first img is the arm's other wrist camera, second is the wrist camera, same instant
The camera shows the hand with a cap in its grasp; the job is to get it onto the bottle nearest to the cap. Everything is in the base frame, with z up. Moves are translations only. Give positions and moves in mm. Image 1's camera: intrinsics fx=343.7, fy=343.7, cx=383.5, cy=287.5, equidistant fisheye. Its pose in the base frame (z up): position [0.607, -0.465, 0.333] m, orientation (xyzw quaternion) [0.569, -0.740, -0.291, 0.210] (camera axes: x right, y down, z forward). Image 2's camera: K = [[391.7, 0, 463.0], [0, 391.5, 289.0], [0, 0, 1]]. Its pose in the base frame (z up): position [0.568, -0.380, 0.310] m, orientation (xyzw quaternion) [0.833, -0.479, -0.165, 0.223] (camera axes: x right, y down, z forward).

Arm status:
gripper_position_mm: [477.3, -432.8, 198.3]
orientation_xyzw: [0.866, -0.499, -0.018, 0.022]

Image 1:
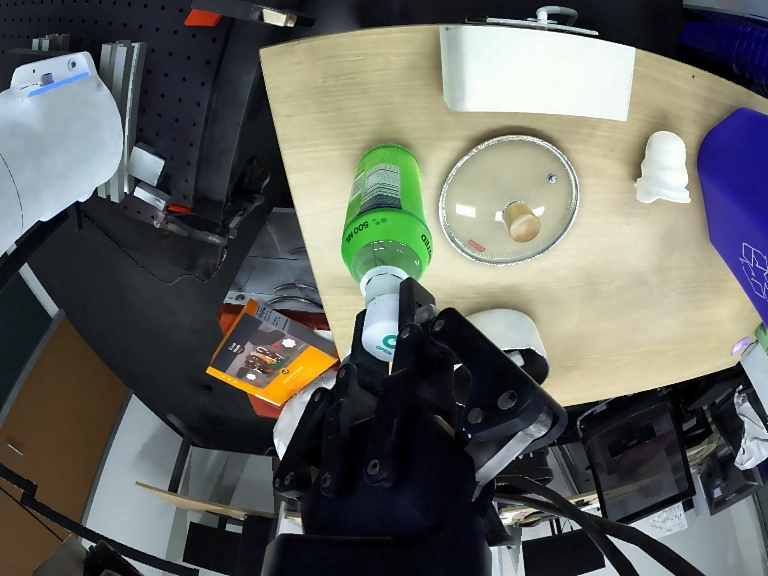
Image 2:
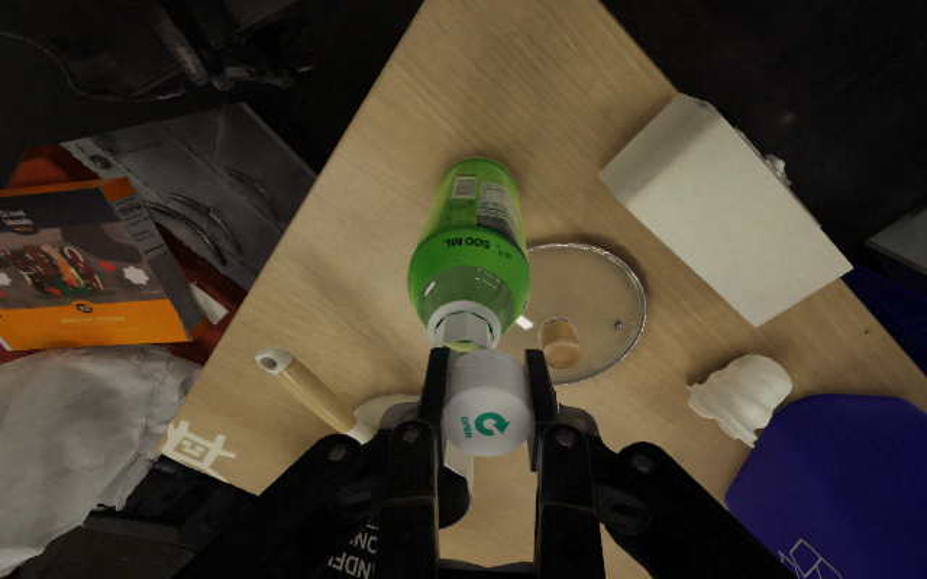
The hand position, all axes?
[477.3, -432.8, 198.3]

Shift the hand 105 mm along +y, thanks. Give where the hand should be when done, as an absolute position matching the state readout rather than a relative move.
[477.3, -327.8, 198.3]
